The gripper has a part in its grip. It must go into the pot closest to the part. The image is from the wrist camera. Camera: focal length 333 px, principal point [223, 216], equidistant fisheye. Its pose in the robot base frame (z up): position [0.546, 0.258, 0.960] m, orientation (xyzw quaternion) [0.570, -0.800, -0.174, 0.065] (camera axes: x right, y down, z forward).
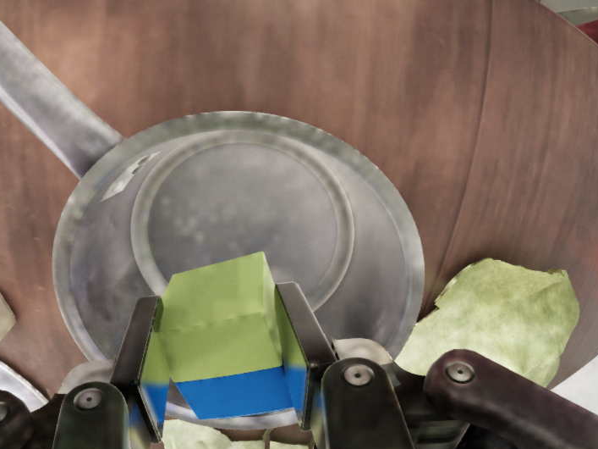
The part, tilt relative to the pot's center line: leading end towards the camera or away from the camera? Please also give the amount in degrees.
0 degrees
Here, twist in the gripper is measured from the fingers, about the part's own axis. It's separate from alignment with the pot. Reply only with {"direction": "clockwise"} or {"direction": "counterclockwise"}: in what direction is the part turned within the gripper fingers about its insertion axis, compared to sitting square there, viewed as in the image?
{"direction": "counterclockwise"}
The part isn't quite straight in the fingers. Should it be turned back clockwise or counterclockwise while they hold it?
It should be turned back clockwise, 15 degrees.
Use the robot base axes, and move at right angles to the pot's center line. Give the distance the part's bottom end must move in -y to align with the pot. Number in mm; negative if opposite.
-5.2
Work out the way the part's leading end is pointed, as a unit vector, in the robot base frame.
[-0.01, -0.01, -1.00]
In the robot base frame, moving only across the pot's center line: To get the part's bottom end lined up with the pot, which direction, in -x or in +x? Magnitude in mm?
9.2 mm -x
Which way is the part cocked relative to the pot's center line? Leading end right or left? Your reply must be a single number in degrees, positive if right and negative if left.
1
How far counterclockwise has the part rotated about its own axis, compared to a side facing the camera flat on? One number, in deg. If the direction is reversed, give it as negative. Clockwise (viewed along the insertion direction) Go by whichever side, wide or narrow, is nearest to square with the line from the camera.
25
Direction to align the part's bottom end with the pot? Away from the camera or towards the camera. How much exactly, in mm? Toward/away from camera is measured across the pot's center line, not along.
10.5 mm away
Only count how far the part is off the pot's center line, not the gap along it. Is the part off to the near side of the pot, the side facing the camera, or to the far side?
near
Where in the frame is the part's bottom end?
[236, 311]
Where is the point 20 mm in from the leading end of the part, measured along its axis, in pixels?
[230, 349]
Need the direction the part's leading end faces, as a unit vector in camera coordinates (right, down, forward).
[0.11, -0.35, 0.93]
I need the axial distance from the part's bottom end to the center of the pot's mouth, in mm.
7.2
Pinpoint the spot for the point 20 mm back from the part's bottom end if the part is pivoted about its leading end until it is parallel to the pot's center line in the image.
[231, 350]
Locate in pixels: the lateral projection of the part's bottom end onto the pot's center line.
[230, 333]
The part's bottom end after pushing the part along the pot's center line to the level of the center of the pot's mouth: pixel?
[237, 299]
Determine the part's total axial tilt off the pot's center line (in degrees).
1
